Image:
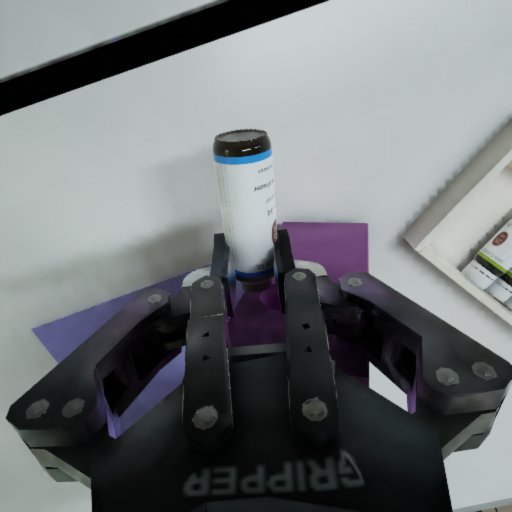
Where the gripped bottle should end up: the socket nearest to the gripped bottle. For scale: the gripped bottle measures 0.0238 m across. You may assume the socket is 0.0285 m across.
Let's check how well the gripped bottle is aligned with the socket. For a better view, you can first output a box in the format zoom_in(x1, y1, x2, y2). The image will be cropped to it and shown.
zoom_in(110, 100, 380, 370)
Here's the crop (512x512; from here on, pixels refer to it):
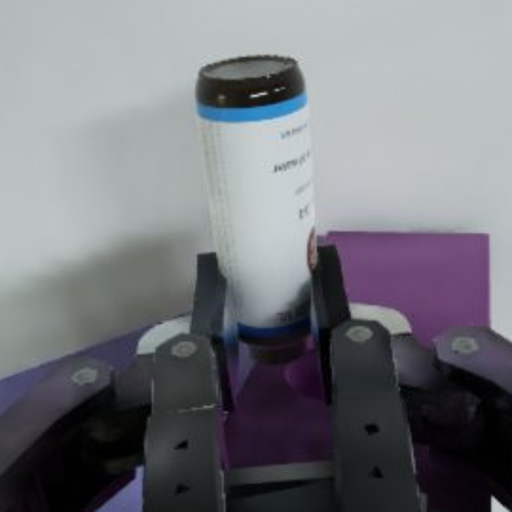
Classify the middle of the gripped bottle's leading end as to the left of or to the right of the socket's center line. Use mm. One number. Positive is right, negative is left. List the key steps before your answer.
Leading end at [276, 346], socket at [338, 370]
Gap along the axis ≈ 9.0 mm
Pushed straight in, it lands at [279, 375]
Its miss has a component of 58.9 px left
Scale that way ≈ 3.75 px/mm
Offset = 58.9 / 3.75 = 15.7 mm
Final answer: -15.7
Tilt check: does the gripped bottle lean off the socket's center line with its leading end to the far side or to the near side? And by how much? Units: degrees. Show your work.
Leading end at [276, 346]
50 mm back along its center line: [257, 164]
If it were straight, that would be at [258, 157]
The difference has a component of 5.6 px to the near side
At about 1.14 px/mm, that's 5.6 / 1.14 = 4.9 mm
Its tail end leans asin(4.9 / 50) = 6° that way, so its leading end points to the far side
Final answer: far side, 6 degrees
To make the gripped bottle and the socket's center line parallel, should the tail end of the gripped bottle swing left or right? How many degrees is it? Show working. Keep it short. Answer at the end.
Leading end at [276, 346]
50 mm back along its center line: [257, 164]
If it were straight, that would be at [258, 157]
The difference has a component of 0.2 px left
At about 4.41 px/mm, that's 0.2 / 4.41 = 0.0 mm
Its tail end leans asin(0.0 / 50) = 0° that way
Final answer: 0 degrees
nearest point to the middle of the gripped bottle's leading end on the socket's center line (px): [336, 340]
